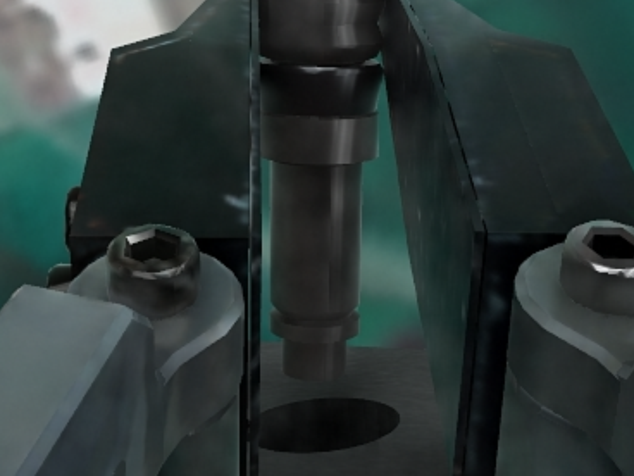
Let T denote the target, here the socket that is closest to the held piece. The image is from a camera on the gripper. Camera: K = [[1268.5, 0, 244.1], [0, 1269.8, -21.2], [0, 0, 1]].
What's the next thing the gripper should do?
Swing the held piece's rear end 7 degrees left and 2 degrees away from the camera, pivoting on its leading end. Move the held piece 2 mm away from the camera. Then push it straight in.

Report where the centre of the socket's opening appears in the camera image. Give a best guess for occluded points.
(320, 423)

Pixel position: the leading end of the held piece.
(313, 370)

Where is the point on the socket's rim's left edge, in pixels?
(241, 431)

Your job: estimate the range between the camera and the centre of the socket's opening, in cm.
14.4 cm

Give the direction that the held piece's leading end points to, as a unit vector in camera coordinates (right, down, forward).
[-0.01, 1.00, 0.03]

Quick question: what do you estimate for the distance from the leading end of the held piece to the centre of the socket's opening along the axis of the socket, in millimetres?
6

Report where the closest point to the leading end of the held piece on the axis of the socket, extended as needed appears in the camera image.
(314, 365)

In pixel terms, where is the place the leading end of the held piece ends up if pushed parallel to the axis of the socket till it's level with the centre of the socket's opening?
(319, 429)
